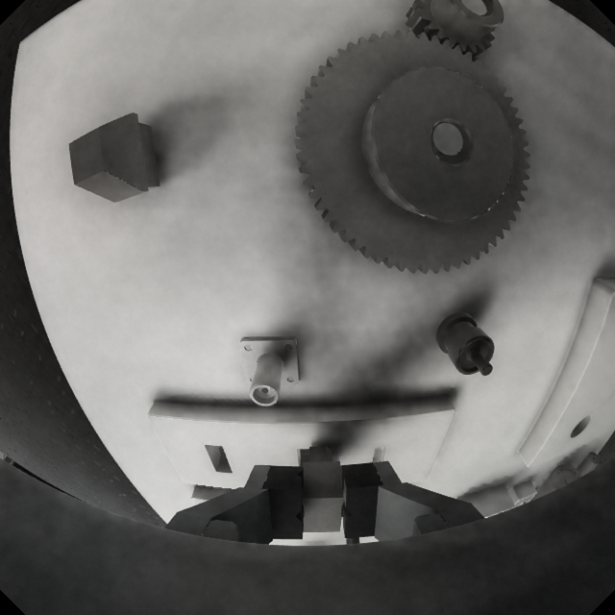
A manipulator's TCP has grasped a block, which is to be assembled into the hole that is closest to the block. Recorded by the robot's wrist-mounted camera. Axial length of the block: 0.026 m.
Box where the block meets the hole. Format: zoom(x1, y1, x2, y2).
zoom(240, 410, 380, 550)
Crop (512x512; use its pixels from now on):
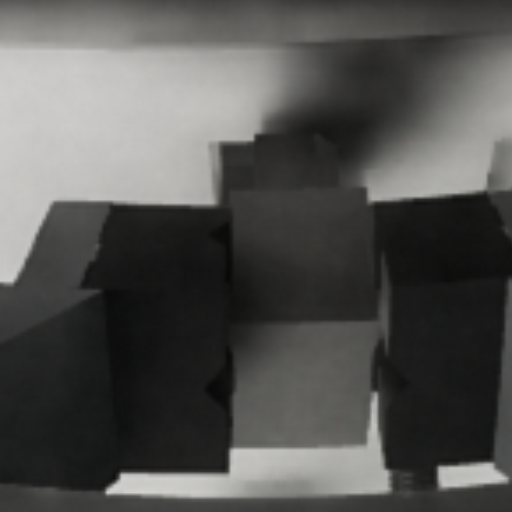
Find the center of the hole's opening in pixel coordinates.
x=260, y=193
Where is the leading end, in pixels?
x=295, y=189
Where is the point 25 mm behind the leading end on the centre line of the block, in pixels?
x=301, y=383
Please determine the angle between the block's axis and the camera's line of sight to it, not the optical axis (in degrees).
46°
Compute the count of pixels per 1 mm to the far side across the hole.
5.1
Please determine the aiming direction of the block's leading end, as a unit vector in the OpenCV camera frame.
[0.01, -0.26, 0.97]
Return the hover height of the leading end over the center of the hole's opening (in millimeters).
2.3 mm
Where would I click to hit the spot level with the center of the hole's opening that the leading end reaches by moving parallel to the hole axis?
x=294, y=172
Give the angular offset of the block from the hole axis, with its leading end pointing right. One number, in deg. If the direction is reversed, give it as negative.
0
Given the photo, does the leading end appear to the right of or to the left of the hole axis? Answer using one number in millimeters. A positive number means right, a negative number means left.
+3.6
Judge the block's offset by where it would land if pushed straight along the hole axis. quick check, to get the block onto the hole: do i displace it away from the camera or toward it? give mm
away from the camera, 3.9 mm
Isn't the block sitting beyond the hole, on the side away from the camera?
No
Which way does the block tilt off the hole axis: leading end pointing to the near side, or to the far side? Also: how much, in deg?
far side, 9°
